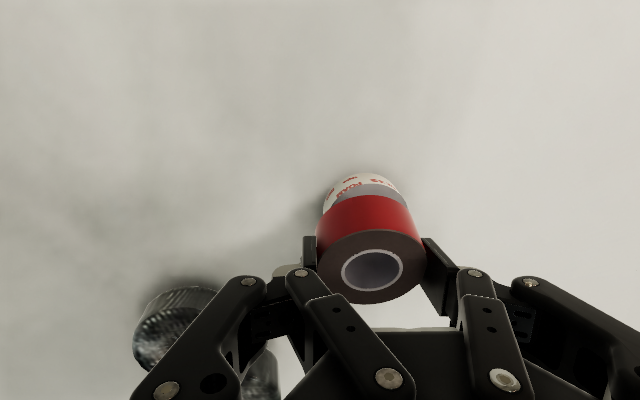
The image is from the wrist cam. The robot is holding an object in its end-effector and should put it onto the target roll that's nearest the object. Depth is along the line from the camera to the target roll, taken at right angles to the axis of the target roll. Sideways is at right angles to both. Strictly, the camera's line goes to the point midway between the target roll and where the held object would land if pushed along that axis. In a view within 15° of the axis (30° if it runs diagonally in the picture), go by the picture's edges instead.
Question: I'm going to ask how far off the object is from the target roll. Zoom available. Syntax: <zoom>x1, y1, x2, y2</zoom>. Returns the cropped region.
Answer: <zoom>280, 140, 440, 300</zoom>
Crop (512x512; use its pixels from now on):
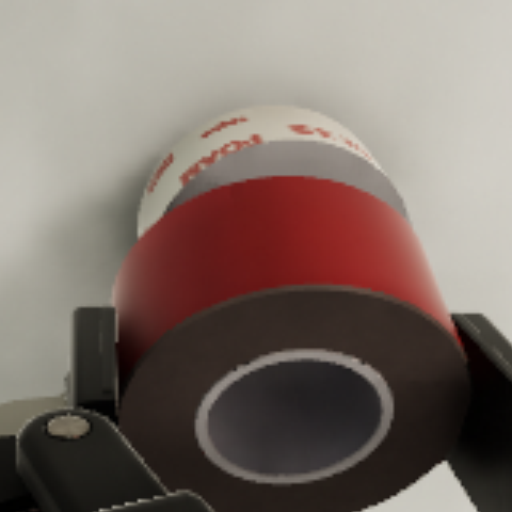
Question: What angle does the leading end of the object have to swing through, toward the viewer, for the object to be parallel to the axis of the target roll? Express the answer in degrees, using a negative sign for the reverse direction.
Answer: -10
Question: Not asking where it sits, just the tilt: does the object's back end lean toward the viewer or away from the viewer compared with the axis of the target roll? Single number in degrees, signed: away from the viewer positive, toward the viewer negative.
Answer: 10
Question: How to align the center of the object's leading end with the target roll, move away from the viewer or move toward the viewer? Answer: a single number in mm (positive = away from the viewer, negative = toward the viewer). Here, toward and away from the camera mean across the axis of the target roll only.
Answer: -2.4
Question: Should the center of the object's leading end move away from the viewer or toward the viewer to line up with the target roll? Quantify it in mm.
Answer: toward, 2.4 mm
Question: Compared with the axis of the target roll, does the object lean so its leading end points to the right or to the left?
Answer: right
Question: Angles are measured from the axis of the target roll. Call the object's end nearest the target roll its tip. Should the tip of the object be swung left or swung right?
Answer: It should be swung left.
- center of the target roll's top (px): [280, 264]
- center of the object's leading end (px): [271, 302]
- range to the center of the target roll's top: 18.6 cm
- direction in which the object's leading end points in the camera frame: [-0.04, -0.60, 0.80]
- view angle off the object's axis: 44°
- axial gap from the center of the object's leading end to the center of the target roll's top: 6.1 mm
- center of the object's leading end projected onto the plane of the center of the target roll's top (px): [263, 284]
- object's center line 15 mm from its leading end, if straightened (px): [292, 352]
